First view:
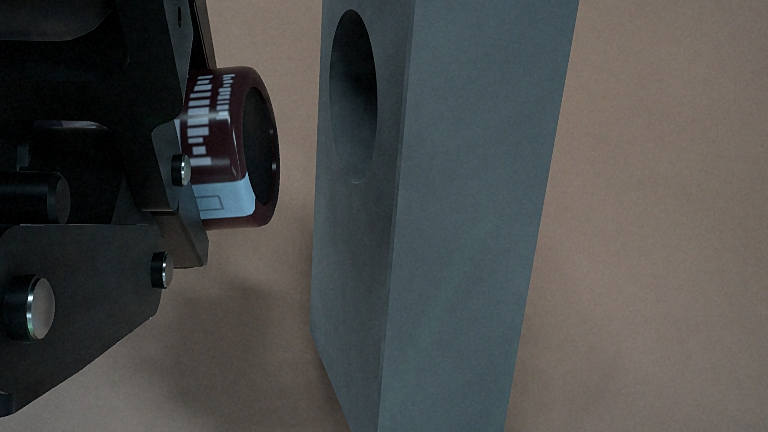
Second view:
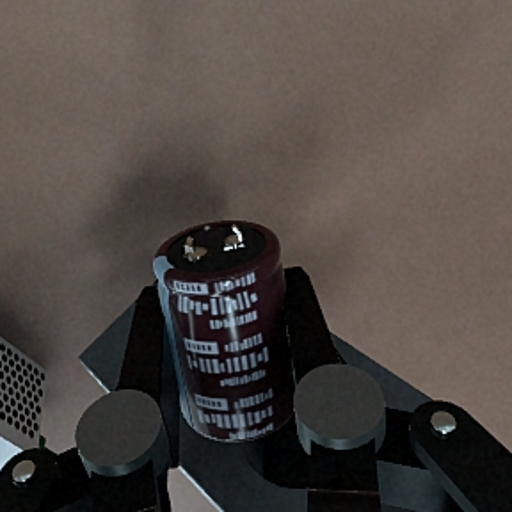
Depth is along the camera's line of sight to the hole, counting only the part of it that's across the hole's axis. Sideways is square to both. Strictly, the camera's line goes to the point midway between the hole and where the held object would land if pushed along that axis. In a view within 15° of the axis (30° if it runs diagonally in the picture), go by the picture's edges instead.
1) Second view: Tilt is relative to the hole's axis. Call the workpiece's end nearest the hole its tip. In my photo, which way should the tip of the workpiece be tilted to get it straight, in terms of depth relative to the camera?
Away from the camera

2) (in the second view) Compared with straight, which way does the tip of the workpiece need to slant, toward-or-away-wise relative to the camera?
Away from the camera

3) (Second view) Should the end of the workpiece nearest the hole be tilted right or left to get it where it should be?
right

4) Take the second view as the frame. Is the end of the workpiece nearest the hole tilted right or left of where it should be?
left

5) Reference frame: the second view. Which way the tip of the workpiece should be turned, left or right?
It should be turned to the right.

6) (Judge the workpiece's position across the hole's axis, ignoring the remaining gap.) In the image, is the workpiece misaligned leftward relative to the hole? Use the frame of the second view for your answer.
Yes

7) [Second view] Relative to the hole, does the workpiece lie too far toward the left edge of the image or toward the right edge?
It lies too far toward the left edge.
